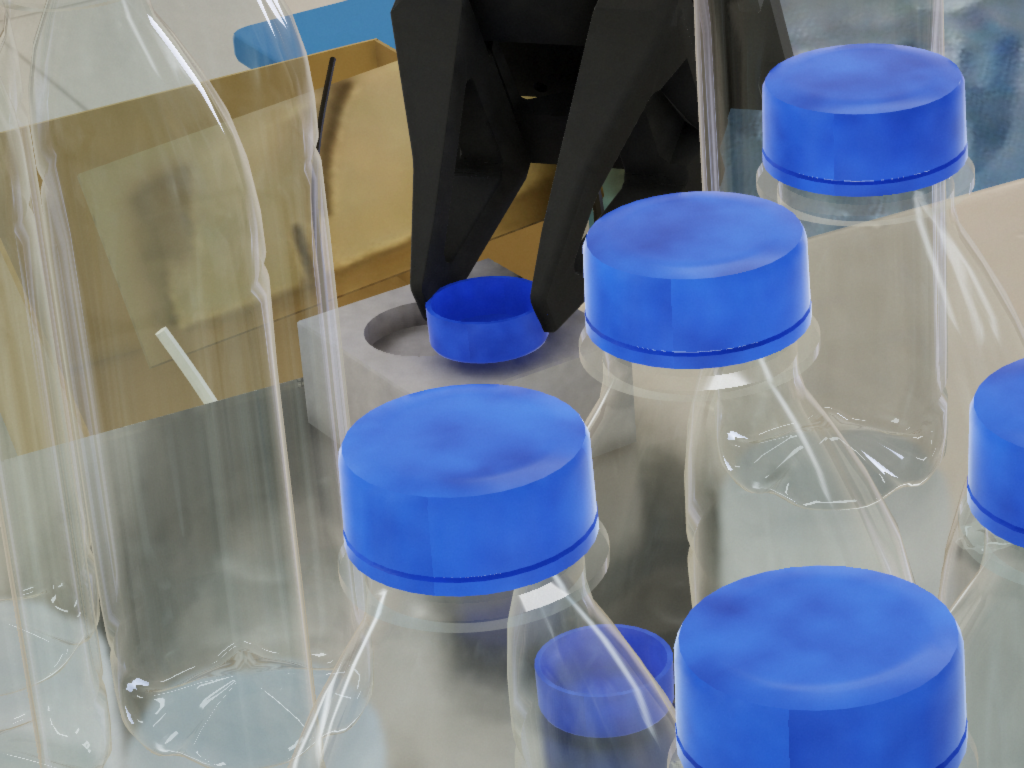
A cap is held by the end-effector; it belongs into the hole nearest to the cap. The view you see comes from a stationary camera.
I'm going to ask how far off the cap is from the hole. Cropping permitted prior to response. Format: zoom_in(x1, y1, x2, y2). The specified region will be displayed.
zoom_in(290, 90, 700, 500)
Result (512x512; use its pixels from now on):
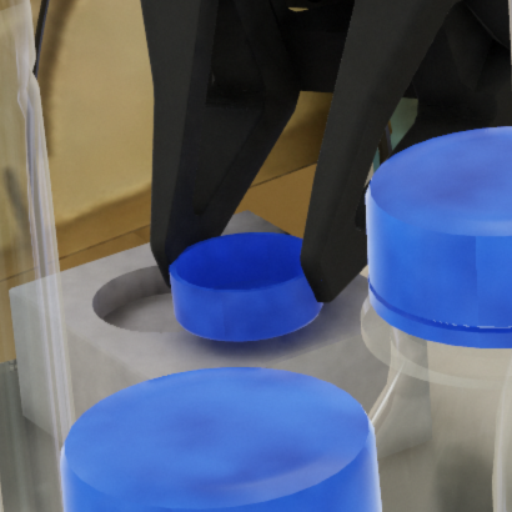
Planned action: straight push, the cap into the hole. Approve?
Not yet. Shift the cap 14.9 mm left and 16.9 mm farther from the camera. Then guide it straight in.
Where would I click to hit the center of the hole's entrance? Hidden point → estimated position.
(172, 297)
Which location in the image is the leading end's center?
(249, 313)
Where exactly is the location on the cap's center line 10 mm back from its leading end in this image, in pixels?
(245, 266)
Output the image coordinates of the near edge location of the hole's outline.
(174, 332)
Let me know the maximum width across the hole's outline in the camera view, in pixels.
160 px
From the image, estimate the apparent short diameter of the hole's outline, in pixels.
68 px
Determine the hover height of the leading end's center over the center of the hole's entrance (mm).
3.0 mm
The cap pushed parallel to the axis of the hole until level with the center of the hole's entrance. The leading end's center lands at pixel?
(250, 327)
